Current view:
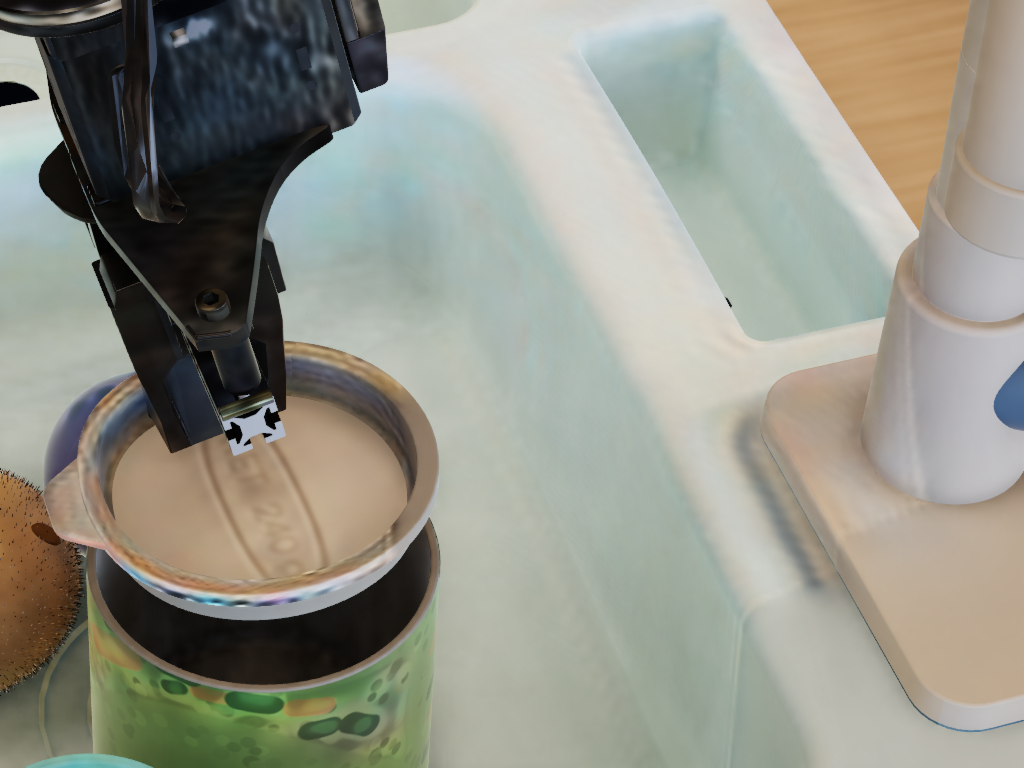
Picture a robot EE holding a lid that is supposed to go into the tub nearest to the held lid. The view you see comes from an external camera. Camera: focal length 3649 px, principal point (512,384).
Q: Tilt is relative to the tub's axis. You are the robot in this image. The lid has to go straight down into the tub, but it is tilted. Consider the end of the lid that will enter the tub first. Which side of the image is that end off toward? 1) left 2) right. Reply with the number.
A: 2
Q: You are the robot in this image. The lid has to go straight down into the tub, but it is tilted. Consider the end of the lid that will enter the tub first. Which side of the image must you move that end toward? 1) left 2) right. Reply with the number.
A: 1
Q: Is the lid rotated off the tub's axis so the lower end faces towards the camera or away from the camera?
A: Towards
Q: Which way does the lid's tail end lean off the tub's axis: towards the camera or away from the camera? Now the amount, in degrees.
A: Away, 3 degrees
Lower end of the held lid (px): (257,504)
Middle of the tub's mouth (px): (264,557)
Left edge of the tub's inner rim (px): (94,555)
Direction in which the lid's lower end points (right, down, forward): [0.01, 0.74, 0.67]
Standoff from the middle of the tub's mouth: 14 mm
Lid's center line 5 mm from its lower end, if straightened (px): (257,484)
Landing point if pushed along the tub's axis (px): (256,556)
